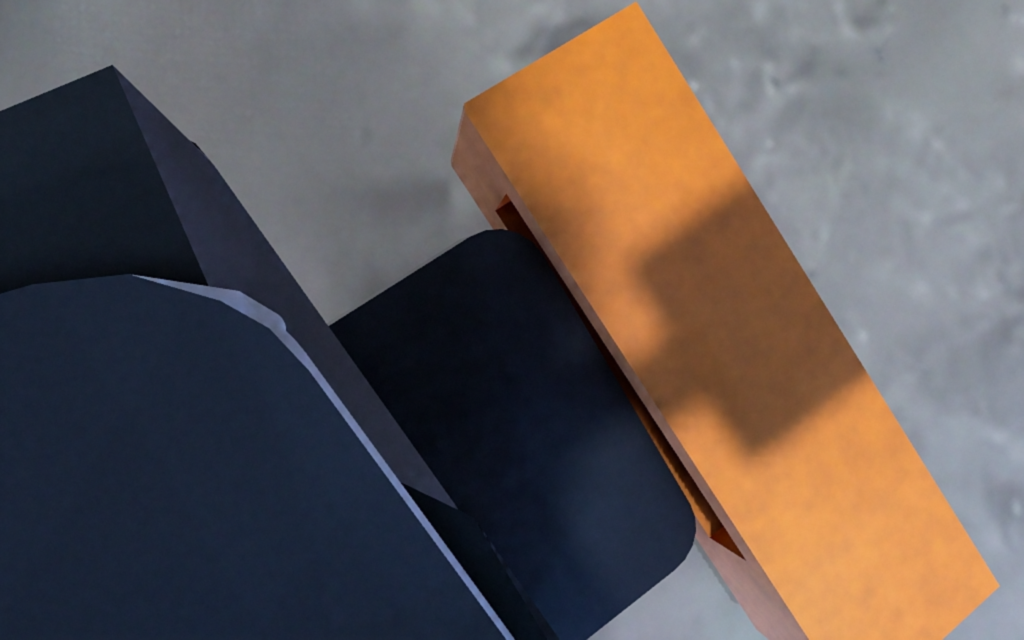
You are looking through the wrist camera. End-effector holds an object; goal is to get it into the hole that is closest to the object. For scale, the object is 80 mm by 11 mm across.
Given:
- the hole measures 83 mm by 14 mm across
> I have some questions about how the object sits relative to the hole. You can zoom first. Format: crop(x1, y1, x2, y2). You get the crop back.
crop(360, 0, 940, 580)
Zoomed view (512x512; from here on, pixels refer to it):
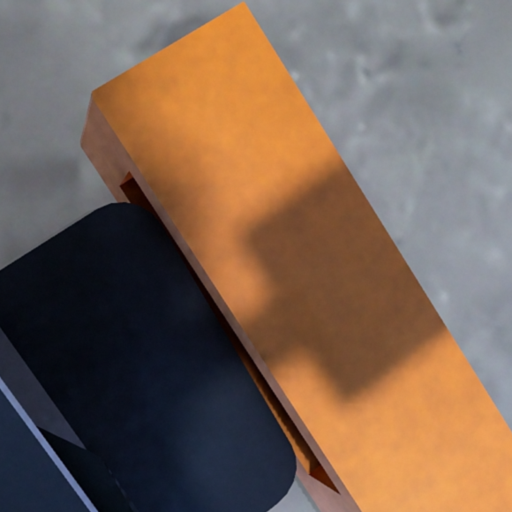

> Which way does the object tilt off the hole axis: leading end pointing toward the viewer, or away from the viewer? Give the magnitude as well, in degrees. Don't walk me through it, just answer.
Toward, 1 degree

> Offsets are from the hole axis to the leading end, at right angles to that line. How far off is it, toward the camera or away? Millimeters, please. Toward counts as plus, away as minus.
-4 mm

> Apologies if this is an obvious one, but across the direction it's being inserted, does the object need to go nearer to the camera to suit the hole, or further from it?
nearer

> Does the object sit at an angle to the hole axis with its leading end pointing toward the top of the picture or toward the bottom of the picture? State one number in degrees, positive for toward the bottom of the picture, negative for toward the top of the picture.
+1

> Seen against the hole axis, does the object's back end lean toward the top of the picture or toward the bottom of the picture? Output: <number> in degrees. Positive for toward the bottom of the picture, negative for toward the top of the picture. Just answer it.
-1

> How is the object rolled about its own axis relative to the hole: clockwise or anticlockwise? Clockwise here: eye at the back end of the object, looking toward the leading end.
Clockwise
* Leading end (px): (220, 336)
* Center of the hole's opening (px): (226, 335)
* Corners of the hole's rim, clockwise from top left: (129, 170), (341, 495), (308, 474), (119, 185)
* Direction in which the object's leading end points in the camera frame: [0.82, -0.55, 0.16]
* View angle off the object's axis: 77 degrees
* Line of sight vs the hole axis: 75 degrees

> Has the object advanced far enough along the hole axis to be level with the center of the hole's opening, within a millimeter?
Yes
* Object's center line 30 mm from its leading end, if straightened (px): (113, 413)
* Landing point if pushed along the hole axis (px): (221, 335)
